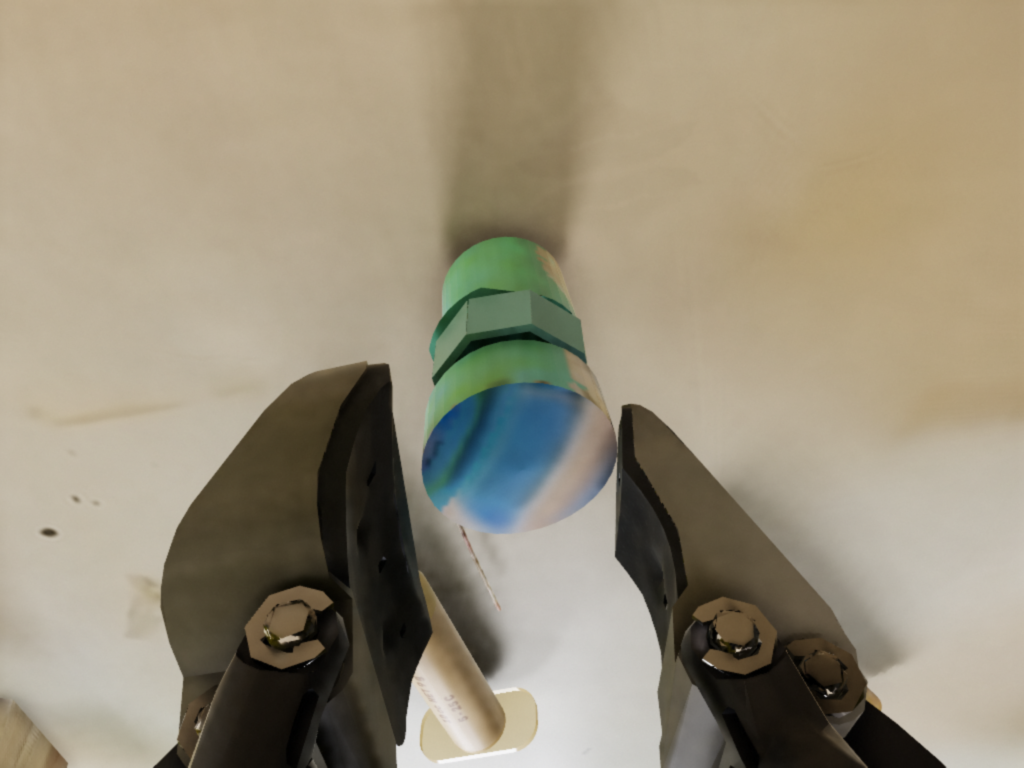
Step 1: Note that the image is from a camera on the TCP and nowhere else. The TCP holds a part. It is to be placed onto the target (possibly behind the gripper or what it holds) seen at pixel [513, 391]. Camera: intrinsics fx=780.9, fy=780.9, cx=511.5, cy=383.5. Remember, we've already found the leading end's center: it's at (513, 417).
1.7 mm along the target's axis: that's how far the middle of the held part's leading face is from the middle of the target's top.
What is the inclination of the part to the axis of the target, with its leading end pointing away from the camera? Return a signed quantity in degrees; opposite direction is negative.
+6
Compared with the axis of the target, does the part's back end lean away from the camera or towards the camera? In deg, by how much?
Towards, 6°
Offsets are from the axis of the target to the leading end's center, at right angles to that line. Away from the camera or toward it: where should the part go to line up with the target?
Toward it
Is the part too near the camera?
No
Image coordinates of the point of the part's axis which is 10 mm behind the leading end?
(514, 454)
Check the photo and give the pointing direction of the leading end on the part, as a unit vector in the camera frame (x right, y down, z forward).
[-0.02, -0.56, 0.83]
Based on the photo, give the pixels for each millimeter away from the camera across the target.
4.5
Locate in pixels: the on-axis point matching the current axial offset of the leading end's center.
(513, 398)
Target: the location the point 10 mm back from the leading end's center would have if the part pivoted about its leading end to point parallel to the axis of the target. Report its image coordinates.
(514, 458)
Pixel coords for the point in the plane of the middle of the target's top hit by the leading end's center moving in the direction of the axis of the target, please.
(513, 411)
